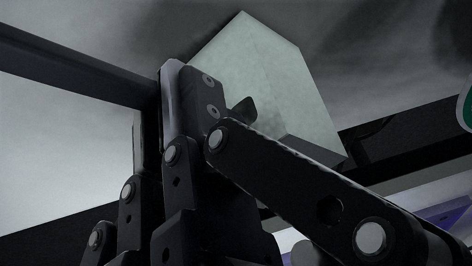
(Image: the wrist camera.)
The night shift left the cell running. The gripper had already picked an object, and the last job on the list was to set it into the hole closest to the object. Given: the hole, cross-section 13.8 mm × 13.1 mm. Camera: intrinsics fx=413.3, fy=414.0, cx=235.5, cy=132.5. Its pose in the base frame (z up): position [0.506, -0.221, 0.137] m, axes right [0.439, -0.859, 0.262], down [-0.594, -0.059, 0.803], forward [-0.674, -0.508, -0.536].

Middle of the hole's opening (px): (243, 114)
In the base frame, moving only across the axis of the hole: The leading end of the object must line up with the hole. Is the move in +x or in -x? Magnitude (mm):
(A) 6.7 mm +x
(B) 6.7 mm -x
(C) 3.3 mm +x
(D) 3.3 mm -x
C
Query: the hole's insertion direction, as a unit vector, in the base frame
[-0.31, -0.95, 0.00]
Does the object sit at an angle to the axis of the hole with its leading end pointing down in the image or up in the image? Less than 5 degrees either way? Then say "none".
none
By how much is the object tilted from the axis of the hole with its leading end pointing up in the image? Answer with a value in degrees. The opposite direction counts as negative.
1.5
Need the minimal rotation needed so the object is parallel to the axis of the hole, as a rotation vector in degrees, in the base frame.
[-1, 0, -1]
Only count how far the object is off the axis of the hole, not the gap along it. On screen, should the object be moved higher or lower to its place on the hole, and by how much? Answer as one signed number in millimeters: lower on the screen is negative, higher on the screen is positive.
+5.1 mm
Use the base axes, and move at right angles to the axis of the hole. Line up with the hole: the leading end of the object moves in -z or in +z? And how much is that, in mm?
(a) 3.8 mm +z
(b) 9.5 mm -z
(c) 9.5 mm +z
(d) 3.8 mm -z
d
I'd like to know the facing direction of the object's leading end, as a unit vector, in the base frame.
[-0.29, -0.96, -0.02]
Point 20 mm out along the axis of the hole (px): (207, 100)
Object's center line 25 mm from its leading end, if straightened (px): (191, 108)
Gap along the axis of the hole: 1.2 mm
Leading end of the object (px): (237, 125)
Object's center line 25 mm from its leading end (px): (191, 110)
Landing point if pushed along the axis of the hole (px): (239, 126)
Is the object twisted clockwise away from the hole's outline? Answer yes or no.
No
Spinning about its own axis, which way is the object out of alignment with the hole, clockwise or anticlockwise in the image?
It's out anticlockwise.
